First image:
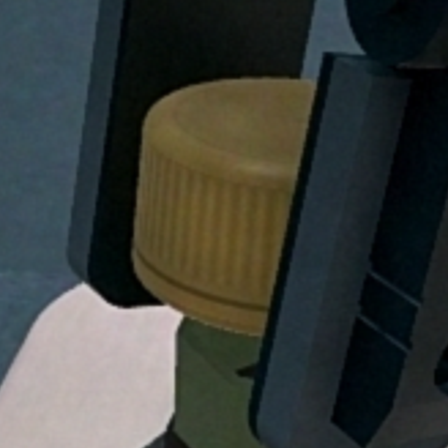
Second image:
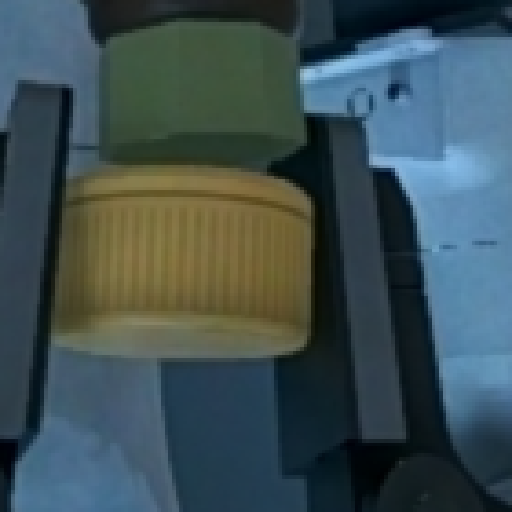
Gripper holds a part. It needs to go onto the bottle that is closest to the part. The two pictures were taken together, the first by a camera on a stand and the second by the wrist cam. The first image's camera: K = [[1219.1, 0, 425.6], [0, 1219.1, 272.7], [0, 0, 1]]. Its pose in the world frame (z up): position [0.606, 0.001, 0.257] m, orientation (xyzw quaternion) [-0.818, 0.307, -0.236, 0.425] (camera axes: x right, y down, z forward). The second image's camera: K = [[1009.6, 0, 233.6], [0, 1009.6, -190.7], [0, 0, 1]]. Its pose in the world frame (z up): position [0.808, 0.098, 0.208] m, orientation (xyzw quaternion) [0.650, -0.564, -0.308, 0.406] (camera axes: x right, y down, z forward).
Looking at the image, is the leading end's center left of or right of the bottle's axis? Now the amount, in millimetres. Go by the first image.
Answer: left, 1.8 mm
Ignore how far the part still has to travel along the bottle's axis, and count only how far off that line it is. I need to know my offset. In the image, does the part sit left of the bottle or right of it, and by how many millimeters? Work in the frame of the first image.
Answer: Left of it, 1.8 mm
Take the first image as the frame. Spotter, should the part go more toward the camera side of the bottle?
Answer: Yes
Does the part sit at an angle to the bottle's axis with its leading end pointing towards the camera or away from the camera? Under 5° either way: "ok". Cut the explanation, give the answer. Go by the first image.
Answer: towards
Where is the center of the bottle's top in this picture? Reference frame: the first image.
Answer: (303, 322)
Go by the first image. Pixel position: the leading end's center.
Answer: (290, 270)
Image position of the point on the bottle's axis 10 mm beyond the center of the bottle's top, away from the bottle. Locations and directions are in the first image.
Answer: (311, 240)
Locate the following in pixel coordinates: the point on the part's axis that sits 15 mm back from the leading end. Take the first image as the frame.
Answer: (300, 133)
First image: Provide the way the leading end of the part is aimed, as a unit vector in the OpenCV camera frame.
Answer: [-0.12, 0.90, 0.42]
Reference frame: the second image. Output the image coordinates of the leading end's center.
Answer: (182, 196)
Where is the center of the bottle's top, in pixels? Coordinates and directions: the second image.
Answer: (201, 152)
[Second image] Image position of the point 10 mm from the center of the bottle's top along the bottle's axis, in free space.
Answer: (204, 238)
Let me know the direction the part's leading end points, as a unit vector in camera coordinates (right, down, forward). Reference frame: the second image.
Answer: [0.02, -0.83, 0.56]
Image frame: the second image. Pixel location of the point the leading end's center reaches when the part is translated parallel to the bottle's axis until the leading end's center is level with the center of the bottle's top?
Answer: (180, 153)
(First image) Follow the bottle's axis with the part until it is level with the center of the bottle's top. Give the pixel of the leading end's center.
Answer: (287, 311)
